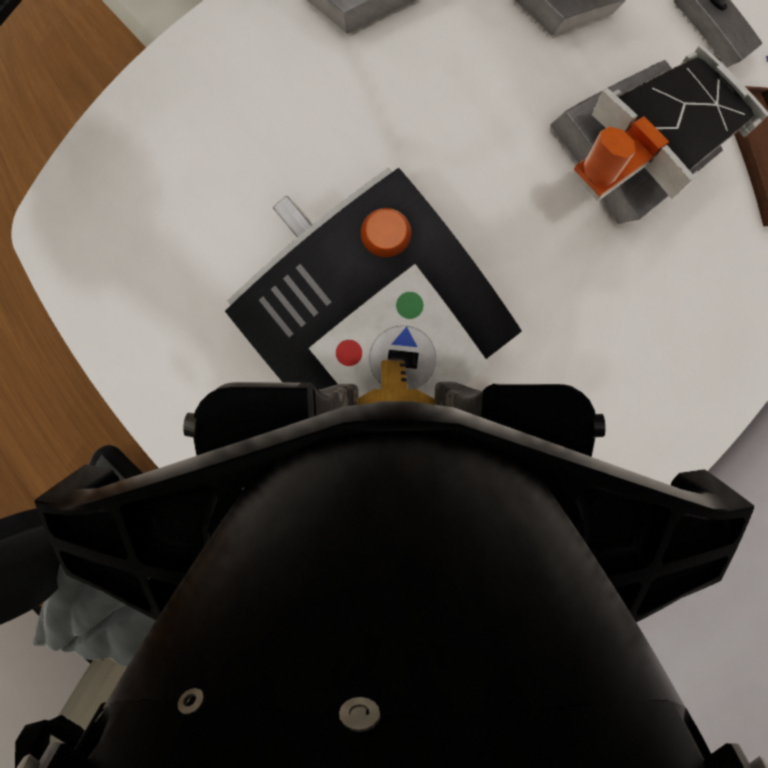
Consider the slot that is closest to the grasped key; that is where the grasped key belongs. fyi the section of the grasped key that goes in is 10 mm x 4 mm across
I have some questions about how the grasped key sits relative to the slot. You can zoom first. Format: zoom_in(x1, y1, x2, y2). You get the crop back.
zoom_in(370, 320, 470, 420)
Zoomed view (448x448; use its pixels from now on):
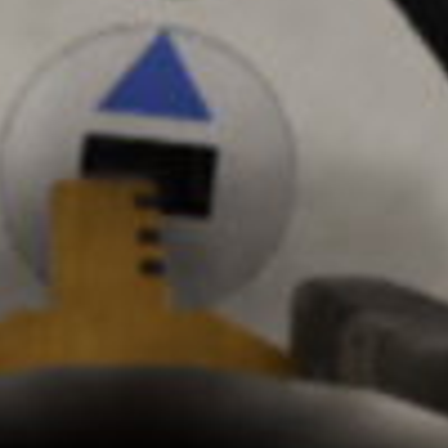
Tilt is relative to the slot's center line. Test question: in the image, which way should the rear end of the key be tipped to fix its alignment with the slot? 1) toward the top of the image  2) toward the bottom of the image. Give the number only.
1
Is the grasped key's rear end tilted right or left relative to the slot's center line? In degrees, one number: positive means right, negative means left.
1
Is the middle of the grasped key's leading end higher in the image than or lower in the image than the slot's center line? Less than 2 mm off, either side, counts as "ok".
ok
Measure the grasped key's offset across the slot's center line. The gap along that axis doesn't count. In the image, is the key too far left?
Yes
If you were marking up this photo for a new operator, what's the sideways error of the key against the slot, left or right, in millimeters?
Left, 5 mm
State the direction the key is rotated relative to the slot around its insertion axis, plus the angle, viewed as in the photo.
counterclockwise, 6°
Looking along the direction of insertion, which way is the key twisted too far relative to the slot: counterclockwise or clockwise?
counterclockwise
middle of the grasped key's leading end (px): (100, 185)
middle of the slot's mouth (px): (147, 176)
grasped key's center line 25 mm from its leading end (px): (110, 339)
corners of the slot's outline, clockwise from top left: (89, 139), (211, 152), (203, 212), (83, 199)
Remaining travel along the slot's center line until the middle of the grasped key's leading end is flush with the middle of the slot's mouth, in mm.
Unclear from nearly end-on: probably 0 to 11 mm. A side view would settle it.
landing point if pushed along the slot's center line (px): (99, 174)
